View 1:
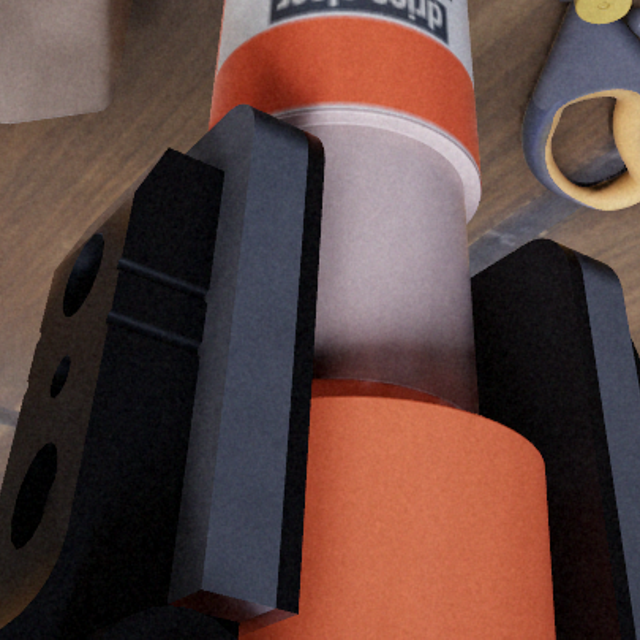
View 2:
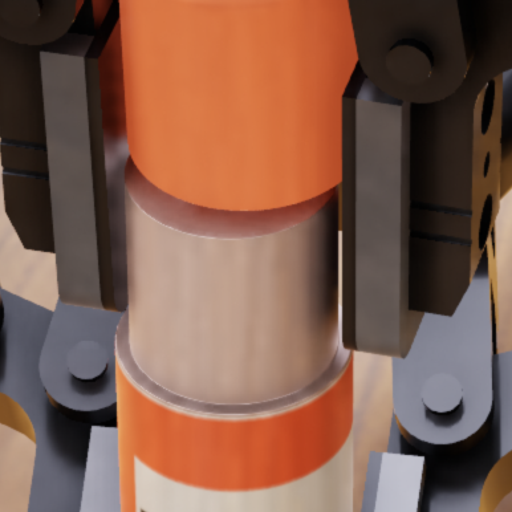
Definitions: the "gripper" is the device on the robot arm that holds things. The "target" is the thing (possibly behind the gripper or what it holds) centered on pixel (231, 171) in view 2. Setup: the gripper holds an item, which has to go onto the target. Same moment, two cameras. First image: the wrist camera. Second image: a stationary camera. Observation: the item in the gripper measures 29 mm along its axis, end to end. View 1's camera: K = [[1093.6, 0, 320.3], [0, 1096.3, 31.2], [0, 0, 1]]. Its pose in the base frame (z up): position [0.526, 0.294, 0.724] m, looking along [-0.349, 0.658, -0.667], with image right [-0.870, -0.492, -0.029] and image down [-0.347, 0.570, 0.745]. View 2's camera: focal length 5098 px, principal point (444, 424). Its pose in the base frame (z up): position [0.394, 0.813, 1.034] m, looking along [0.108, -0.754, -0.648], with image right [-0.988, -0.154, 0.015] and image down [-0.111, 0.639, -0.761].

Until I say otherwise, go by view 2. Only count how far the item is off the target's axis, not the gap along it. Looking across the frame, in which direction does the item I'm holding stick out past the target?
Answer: To the right.

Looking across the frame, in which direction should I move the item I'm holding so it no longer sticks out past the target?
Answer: To the left.

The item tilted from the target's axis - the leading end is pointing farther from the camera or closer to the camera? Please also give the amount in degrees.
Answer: Farther, 1 degree

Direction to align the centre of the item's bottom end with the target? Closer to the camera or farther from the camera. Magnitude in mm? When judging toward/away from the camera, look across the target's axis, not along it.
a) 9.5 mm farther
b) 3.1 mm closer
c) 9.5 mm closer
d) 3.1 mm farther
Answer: b

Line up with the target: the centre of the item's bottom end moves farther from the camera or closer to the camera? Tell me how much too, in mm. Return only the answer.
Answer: Closer, 3.1 mm

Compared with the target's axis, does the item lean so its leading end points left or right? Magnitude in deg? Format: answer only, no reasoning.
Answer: Right, 2 degrees

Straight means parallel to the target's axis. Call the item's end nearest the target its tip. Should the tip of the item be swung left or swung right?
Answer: It should be swung left.
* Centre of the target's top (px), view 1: (336, 440)
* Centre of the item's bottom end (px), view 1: (372, 464)
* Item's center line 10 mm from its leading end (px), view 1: (367, 602)
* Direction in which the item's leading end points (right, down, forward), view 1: [0.06, -0.75, 0.66]
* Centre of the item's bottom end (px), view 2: (249, 134)
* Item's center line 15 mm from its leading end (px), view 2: (243, 26)
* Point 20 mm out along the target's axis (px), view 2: (229, 25)
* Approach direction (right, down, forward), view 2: [-0.01, 0.76, 0.65]
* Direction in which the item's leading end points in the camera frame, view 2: [0.01, 0.75, 0.67]
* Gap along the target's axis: 2.8 mm
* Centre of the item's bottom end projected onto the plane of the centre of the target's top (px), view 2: (249, 154)
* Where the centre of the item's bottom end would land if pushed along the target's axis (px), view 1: (372, 430)
